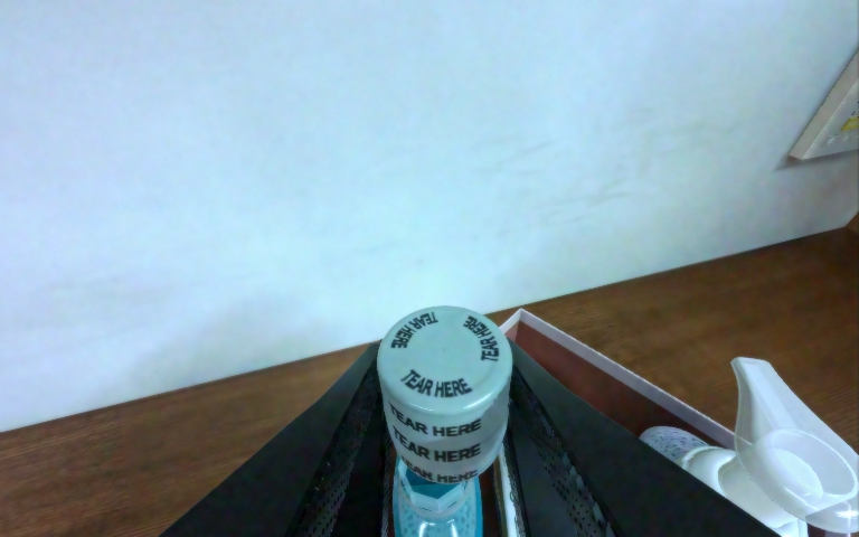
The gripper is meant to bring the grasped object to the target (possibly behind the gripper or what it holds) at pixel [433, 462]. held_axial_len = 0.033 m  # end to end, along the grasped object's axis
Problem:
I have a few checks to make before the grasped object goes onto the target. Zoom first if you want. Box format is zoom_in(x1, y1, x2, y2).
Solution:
zoom_in(360, 287, 610, 537)
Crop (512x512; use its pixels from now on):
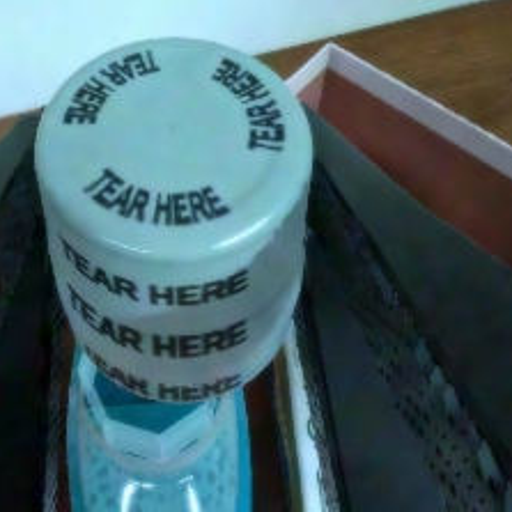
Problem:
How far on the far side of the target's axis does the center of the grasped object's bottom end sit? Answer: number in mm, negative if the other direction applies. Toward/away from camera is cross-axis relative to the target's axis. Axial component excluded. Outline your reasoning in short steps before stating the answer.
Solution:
Leading end at (178, 279), target at (150, 358)
Gap along the axis ≈ 39.1 mm
Pushed straight on, it lands at (182, 379)
Its miss has a component of 24.0 px closer to the camera
Scale that way ≈ 6.18 px/mm
Offset = 24.0 / 6.18 = 3.9 mm
Answer: -3.9
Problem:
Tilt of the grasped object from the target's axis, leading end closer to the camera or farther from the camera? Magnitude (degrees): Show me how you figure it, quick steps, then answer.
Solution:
If it were straight, the grasped object would be seen about 24° from end-on
It's seen about 28° from end-on
Its tail end leans 28 - 24 = 4° farther from the camera, so its leading end points closer to the camera
Answer: 4 degrees closer
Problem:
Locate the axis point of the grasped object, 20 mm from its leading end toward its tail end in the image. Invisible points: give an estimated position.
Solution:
(174, 193)
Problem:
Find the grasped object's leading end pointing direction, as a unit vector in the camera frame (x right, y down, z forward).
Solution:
[0.06, 0.81, 0.59]
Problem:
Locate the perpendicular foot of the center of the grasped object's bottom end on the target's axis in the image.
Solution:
(138, 255)
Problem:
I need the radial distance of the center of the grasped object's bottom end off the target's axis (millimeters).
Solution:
6.7
